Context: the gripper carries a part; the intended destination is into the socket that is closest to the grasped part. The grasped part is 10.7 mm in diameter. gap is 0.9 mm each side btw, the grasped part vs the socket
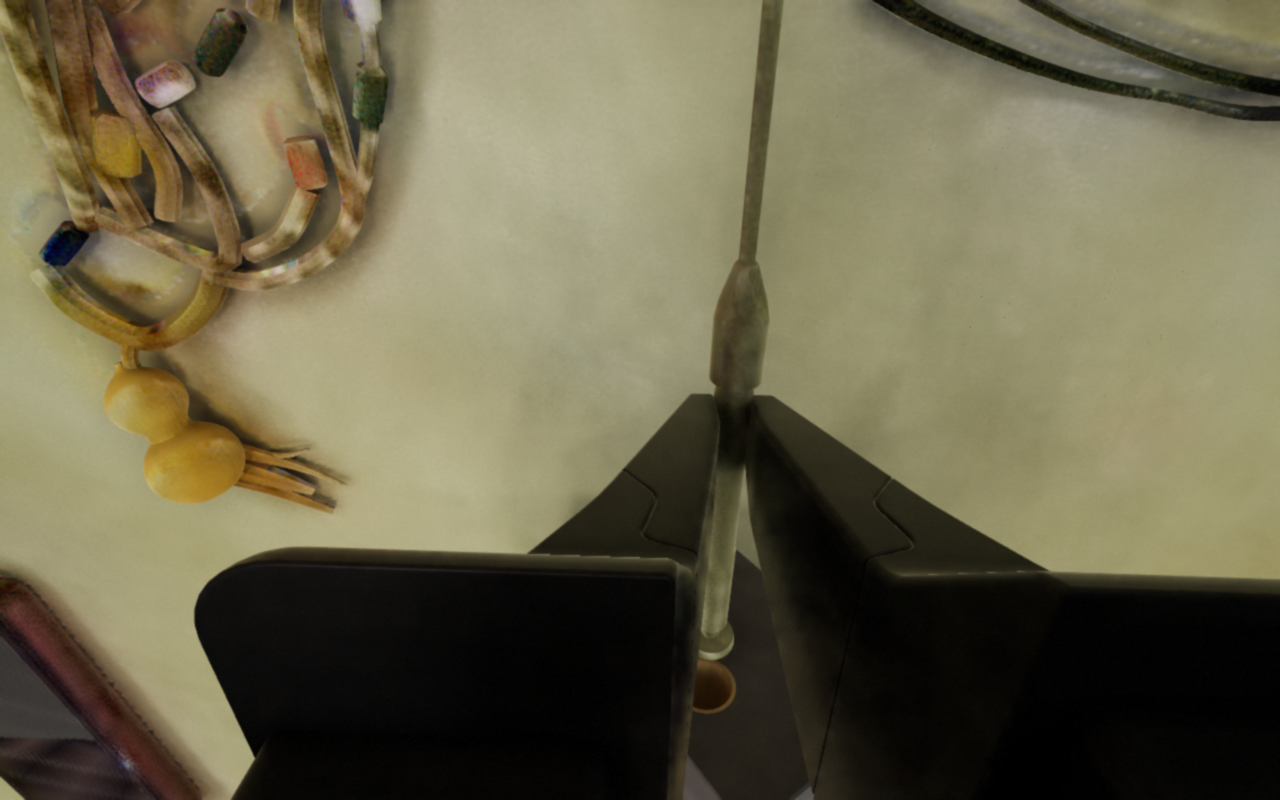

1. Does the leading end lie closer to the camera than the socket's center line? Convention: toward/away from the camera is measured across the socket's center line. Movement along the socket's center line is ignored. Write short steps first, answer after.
Leading end at [708, 642], socket at [704, 684]
Gap along the axis ≈ 12.5 mm
Pushed straight in, it lands at [705, 678]
Its miss has a component of 5.8 px farther from the camera
Scale that way ≈ 3.81 px/mm
Offset = 5.8 / 3.81 = 1.5 mm
Answer: No
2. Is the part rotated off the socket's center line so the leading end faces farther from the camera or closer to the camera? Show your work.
If it were straight, the part would be seen about 39° from end-on
It's seen about 34° from end-on
Its rear end leans 39 - 34 = 5° closer to the camera, so its leading end points farther from the camera
Answer: Farther
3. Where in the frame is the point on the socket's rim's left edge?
[677, 680]
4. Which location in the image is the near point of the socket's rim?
[702, 709]
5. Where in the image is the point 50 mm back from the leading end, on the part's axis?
[725, 473]
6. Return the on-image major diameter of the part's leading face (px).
47 px
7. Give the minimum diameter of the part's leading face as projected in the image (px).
40 px
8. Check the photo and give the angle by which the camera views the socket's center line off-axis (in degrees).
36°
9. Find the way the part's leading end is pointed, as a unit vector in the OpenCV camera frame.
[0.00, 0.82, 0.57]
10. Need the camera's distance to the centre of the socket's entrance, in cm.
16.0 cm
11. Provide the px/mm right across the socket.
4.4
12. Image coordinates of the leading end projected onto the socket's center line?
[707, 648]
